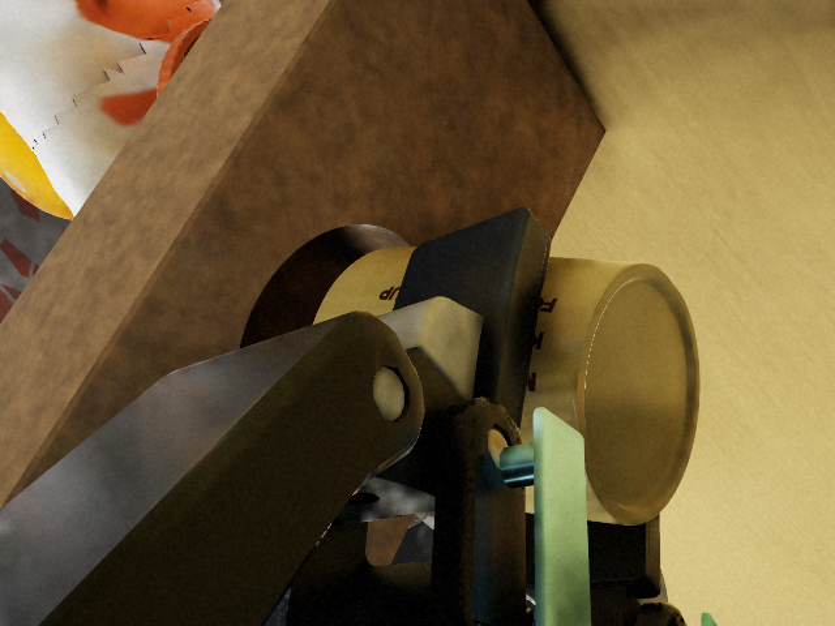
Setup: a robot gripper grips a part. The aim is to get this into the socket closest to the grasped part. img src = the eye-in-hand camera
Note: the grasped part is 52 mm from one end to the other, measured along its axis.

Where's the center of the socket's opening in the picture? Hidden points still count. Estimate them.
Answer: (351, 362)

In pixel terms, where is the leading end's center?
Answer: (397, 369)

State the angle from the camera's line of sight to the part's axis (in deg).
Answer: 44°

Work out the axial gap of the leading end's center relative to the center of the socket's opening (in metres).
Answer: 0.0066 m

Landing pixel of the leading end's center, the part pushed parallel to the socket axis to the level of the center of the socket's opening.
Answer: (375, 362)

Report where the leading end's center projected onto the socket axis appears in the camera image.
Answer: (374, 369)

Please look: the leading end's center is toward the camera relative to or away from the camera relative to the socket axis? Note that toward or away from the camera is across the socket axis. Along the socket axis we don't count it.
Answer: away

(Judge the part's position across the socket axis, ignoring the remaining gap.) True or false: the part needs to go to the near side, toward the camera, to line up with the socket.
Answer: True

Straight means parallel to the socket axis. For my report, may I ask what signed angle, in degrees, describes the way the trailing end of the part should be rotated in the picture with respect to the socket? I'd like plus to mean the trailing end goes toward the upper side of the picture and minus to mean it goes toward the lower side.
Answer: -10°
